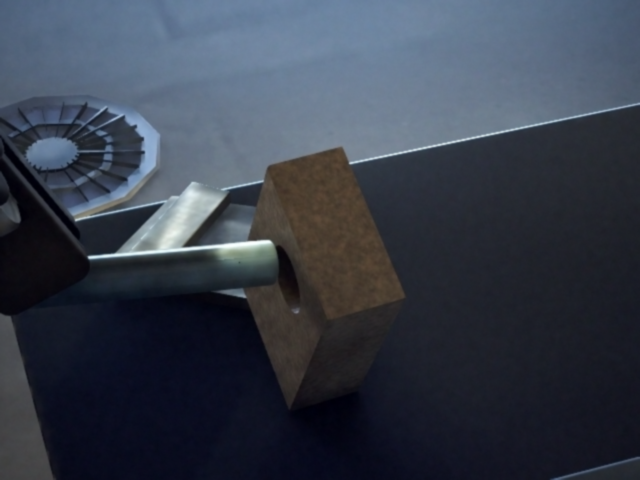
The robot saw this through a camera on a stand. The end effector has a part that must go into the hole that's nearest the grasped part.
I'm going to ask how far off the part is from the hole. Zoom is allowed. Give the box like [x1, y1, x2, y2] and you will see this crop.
[110, 170, 360, 420]
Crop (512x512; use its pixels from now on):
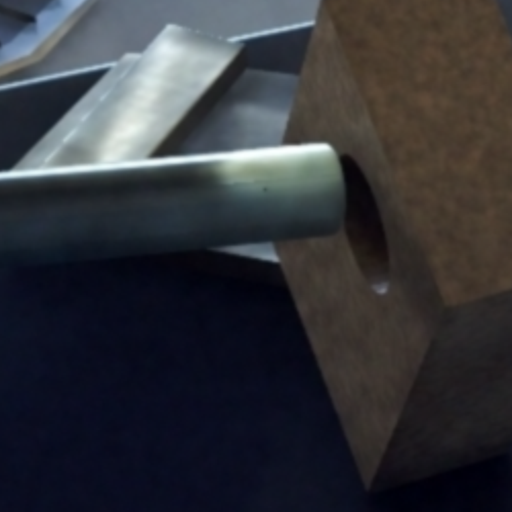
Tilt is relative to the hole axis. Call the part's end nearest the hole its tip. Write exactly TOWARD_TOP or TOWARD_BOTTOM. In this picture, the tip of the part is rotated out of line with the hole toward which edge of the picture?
TOWARD_BOTTOM
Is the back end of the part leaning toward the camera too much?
Yes
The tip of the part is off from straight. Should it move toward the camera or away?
toward
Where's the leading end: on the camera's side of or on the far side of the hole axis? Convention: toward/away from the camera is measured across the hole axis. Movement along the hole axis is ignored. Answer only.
Camera's side
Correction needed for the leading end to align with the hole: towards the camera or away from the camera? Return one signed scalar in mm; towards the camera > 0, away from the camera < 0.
-2.8
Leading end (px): (331, 189)
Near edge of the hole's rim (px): (381, 218)
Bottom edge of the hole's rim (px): (382, 293)
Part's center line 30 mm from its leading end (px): (58, 215)
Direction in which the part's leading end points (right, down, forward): [0.94, -0.08, 0.34]
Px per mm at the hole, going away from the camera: 2.4
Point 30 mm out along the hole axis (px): (98, 298)
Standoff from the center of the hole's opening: 3.0 mm
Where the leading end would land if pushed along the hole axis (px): (357, 182)
